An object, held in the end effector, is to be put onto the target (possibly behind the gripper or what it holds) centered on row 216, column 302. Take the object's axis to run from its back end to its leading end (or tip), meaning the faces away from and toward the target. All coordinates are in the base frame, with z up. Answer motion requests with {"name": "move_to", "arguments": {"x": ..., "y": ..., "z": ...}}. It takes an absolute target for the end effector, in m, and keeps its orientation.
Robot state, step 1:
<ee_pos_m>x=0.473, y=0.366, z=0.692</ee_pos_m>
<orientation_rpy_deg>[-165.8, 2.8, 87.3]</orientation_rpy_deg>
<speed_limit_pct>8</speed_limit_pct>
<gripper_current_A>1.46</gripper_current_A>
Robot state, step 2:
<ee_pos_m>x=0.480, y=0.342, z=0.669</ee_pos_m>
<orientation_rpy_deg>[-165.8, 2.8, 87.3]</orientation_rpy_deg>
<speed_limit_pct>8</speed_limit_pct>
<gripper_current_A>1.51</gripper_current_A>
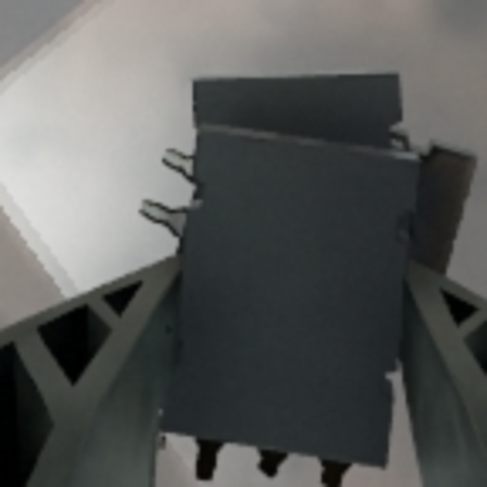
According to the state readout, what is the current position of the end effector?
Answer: x=0.480, y=0.342, z=0.669

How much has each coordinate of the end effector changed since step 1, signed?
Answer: x=0.007, y=-0.024, z=-0.023

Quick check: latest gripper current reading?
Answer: 1.51 A

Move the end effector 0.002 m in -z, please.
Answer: {"name": "move_to", "arguments": {"x": 0.480, "y": 0.342, "z": 0.667}}
